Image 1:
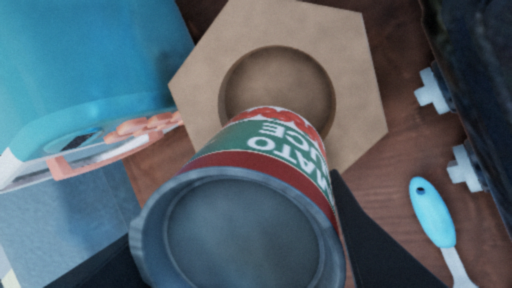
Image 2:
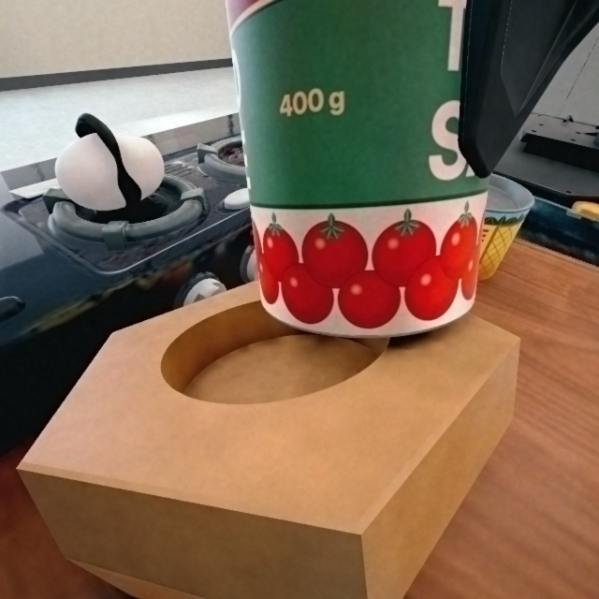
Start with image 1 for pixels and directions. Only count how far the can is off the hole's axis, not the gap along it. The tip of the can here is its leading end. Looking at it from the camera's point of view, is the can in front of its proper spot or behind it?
behind
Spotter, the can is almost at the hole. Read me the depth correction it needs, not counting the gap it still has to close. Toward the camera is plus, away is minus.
+30 mm
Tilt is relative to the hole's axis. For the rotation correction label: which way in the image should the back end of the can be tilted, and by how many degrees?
Right, 2°
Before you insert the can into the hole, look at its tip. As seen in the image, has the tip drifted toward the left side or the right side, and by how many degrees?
The right side, 2 degrees
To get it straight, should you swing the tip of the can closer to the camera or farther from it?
farther
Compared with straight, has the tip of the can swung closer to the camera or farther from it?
closer
